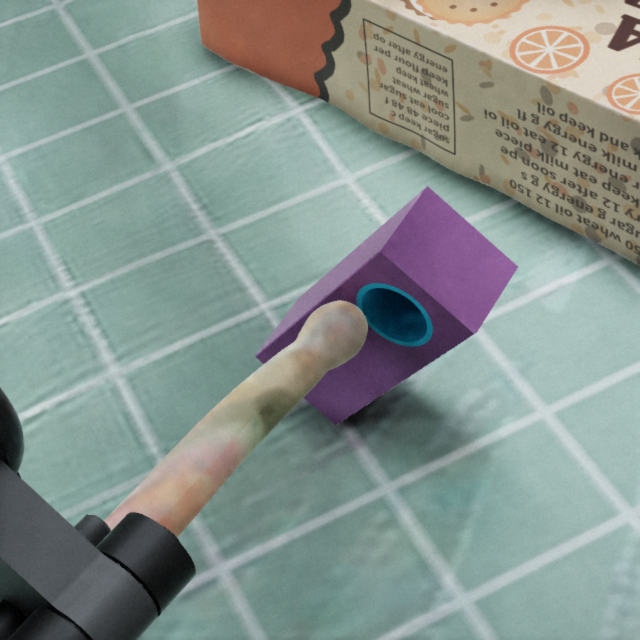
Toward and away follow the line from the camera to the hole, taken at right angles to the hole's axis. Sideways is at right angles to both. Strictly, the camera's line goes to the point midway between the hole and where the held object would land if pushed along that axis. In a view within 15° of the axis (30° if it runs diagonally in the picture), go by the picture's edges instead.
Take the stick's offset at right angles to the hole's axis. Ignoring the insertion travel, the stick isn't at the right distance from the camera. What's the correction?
Bring it closer to the camera.

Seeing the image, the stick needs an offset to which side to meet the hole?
The right

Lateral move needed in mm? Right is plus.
7.9 mm

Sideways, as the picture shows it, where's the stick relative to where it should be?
Too far left

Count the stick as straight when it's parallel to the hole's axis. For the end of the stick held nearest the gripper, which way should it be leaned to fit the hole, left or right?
right
